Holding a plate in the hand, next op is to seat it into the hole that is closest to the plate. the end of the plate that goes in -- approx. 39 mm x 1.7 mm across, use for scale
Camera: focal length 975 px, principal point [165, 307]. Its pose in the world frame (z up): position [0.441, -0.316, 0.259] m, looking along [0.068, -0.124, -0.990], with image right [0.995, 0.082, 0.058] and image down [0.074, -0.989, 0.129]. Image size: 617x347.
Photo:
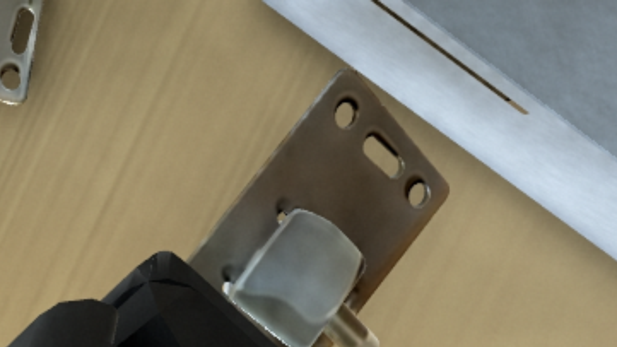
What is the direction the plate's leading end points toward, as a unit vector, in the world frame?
[0.56, 0.82, -0.11]
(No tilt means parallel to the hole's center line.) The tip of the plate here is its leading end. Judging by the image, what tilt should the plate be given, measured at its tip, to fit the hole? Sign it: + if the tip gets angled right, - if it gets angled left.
-3°
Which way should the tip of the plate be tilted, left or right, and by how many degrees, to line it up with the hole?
Left, 3 degrees
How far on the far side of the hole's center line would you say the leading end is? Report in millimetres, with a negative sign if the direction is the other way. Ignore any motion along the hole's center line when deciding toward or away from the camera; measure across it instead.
-2.3
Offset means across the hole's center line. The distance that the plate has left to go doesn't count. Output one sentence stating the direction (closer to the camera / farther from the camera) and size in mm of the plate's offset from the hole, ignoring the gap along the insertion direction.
The plate is 2.3 mm closer to the camera.
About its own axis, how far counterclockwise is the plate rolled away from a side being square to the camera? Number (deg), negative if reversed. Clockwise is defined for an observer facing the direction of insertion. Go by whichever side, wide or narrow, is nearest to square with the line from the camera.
-33
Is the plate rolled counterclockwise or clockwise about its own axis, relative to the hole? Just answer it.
Clockwise
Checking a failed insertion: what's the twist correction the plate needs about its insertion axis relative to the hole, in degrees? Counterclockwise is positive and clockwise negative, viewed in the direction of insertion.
21°
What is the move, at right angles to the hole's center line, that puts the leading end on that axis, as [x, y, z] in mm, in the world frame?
[-3.3, 1.9, -3.1]
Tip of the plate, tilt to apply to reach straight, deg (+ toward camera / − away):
7°
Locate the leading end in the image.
[402, 126]
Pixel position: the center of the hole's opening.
[433, 44]
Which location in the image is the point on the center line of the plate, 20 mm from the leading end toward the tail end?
[342, 203]
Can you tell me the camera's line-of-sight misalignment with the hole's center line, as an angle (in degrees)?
74
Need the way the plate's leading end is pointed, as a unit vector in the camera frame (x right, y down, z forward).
[0.62, -0.79, 0.05]
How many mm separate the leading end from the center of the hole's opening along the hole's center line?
17.7 mm
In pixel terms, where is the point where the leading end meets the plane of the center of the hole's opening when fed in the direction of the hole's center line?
[453, 53]
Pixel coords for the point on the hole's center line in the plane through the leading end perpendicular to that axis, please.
[383, 116]
